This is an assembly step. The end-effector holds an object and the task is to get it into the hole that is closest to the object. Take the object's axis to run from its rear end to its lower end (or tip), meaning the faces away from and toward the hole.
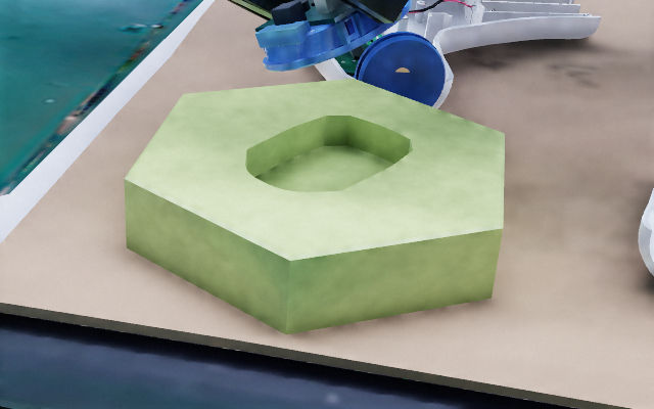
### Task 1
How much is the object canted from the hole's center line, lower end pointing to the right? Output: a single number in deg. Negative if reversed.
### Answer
22
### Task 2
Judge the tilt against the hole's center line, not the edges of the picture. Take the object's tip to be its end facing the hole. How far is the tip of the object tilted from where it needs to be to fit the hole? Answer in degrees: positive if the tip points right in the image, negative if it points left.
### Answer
+22°
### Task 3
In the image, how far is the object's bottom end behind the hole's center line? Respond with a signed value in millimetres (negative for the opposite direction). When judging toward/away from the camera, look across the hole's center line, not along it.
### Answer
2.9
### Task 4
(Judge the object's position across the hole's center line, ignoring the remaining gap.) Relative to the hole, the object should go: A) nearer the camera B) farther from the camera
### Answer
A
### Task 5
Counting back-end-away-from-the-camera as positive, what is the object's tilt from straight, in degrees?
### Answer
6 degrees
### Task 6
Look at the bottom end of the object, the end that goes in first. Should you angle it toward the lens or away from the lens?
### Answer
away
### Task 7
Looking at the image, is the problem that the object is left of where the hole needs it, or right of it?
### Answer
It's right of it.
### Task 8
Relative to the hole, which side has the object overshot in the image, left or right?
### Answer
Right
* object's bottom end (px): (339, 42)
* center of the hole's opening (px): (327, 152)
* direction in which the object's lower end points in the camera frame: [0.31, 0.88, 0.36]
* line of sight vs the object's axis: 77 deg
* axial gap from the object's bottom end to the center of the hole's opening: 31.8 mm
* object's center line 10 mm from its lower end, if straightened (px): (342, 6)
